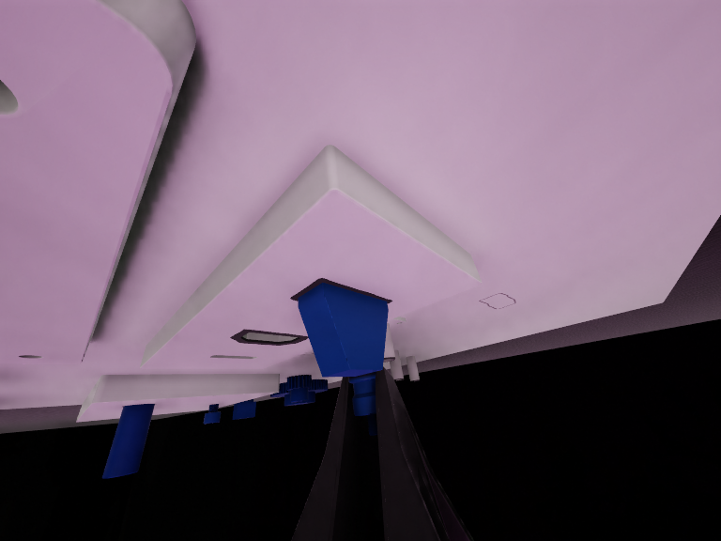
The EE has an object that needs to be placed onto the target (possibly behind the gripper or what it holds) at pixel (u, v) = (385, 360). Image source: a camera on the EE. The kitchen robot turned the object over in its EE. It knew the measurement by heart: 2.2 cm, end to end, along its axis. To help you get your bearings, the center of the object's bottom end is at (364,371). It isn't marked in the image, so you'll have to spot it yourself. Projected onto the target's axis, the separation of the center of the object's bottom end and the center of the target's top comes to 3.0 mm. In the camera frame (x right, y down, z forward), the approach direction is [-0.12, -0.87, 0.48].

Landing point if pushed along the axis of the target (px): (363,363)
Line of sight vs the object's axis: 87°

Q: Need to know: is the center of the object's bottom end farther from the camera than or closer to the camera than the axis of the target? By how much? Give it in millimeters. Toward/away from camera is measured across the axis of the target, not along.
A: Hard to tell from this view: probably between 9.0 mm closer and 2.0 mm farther. I'd look again from closer, or from another side.
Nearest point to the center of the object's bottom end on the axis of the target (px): (386,368)
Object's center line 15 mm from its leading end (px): (370,414)
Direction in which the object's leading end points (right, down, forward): [-0.15, -0.89, 0.43]

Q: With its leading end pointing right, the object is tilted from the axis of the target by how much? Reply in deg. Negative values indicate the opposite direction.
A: -1
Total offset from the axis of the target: 9.1 mm
